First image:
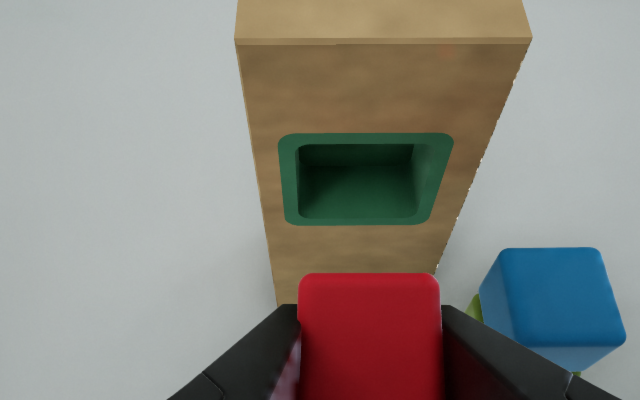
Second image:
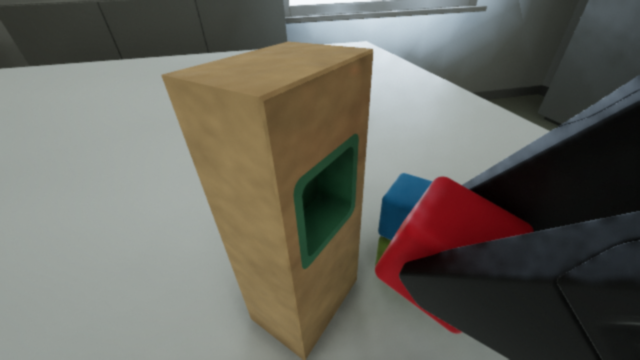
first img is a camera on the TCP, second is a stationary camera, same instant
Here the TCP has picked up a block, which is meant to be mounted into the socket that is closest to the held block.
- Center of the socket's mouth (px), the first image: [361, 184]
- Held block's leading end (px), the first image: [365, 280]
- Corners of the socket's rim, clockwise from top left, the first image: [294, 144], [437, 143], [415, 218], [298, 218]
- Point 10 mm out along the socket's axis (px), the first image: [363, 223]
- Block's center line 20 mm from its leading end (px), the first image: [367, 387]
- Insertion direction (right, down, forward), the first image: [-0.01, -0.85, 0.53]
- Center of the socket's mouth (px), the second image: [331, 201]
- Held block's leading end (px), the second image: [404, 223]
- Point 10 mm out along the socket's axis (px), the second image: [358, 212]
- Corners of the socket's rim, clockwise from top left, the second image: [301, 188], [353, 143], [351, 209], [308, 259]
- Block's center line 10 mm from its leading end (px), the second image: [437, 244]
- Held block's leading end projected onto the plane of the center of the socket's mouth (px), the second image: [330, 194]
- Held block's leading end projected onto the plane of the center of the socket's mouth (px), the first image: [359, 176]
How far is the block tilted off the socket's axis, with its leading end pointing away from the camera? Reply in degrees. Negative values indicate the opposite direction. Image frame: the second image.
-12
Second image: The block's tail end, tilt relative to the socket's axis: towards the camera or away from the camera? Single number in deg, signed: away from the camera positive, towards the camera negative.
12
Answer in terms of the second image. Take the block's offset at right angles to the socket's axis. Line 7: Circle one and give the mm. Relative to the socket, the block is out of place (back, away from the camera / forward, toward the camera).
Forward, toward the camera, 2.8 mm
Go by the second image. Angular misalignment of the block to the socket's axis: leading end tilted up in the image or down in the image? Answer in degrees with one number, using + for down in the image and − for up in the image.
-12
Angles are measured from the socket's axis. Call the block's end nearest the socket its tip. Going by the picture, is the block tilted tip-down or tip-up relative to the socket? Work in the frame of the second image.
tip-up
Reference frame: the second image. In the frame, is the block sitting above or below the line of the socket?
Above
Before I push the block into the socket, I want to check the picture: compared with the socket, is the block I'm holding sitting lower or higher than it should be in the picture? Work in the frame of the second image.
higher
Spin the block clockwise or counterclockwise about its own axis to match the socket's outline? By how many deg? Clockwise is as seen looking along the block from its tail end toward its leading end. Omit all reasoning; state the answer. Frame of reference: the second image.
Clockwise, 2°
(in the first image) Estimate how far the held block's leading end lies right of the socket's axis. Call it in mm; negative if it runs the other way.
-0.2
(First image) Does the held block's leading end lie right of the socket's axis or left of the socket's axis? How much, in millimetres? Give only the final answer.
Left, 0.2 mm
